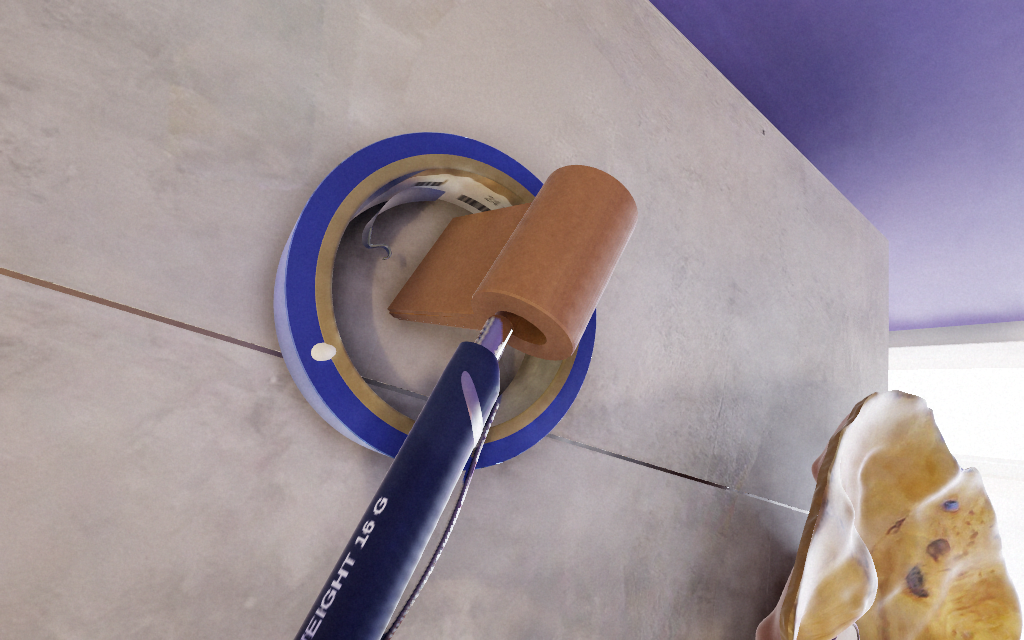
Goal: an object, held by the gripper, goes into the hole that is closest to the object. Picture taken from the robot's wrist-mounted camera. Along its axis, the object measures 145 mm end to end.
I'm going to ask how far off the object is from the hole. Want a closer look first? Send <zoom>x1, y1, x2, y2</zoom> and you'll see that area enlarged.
<zoom>370, 250, 610, 490</zoom>
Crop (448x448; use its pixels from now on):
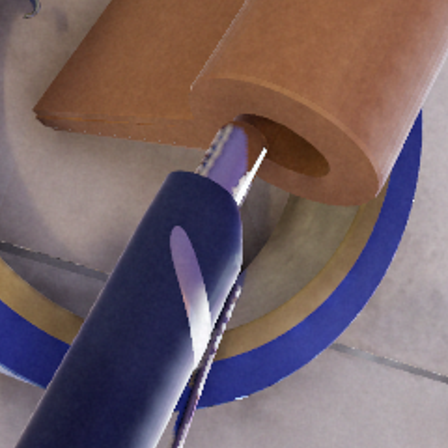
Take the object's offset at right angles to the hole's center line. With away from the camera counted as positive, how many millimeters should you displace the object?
3.2 mm
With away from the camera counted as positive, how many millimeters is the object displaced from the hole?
-3.2 mm
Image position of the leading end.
(247, 132)
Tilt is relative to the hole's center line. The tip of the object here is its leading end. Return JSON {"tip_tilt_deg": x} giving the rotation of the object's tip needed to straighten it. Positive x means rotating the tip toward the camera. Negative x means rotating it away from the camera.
{"tip_tilt_deg": 7}
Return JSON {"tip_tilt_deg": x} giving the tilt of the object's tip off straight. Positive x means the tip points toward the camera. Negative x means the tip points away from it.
{"tip_tilt_deg": -7}
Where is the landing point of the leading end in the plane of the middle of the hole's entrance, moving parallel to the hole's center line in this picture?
(255, 119)
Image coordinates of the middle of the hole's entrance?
(281, 146)
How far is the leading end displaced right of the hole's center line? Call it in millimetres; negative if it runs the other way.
-4.3
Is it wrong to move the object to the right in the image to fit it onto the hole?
No
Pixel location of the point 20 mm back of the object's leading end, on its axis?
(172, 276)
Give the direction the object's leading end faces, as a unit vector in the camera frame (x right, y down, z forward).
[0.39, -0.76, 0.52]
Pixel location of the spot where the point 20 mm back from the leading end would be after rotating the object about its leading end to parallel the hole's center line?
(161, 278)
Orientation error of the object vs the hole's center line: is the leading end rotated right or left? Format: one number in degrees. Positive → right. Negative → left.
-3
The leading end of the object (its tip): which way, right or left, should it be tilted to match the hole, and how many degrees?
Right, 3°
